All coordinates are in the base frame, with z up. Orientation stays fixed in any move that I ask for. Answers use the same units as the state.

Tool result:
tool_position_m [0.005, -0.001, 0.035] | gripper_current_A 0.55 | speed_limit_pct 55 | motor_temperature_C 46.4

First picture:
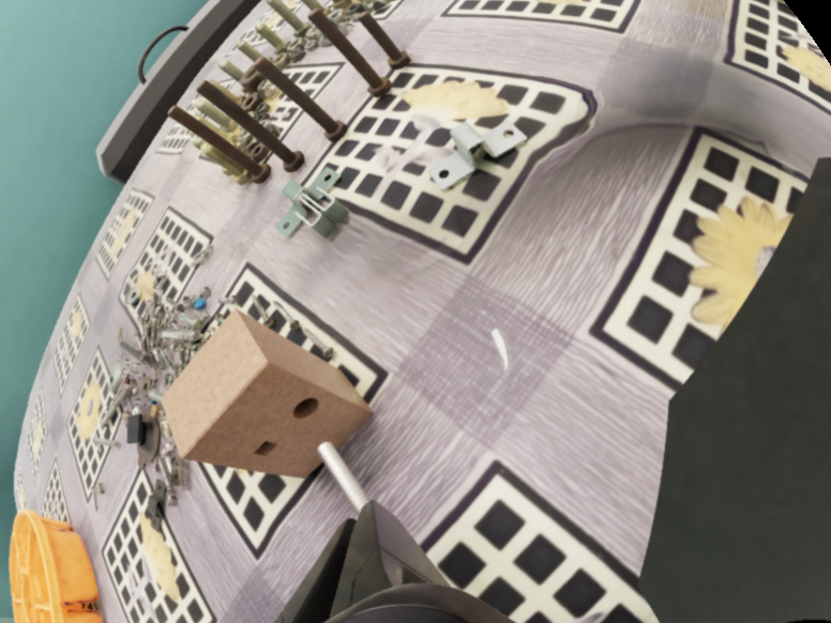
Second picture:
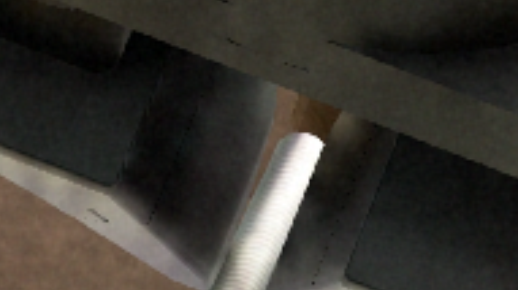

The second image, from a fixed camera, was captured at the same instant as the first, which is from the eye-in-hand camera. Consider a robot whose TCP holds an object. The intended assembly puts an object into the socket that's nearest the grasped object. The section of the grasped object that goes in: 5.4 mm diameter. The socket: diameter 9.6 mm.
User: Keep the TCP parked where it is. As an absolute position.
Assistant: [0.005, -0.001, 0.035]
